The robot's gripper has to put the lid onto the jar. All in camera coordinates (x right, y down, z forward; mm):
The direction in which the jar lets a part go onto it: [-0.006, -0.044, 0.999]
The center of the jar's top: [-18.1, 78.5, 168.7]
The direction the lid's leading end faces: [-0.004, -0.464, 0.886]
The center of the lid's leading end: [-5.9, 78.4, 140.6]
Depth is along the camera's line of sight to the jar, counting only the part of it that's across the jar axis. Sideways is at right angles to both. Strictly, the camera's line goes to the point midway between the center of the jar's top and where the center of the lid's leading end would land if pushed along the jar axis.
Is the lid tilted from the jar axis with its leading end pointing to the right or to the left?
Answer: left

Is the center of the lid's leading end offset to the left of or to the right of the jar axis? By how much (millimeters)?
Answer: right, 11.8 mm

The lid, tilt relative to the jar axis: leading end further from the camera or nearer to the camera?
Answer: nearer
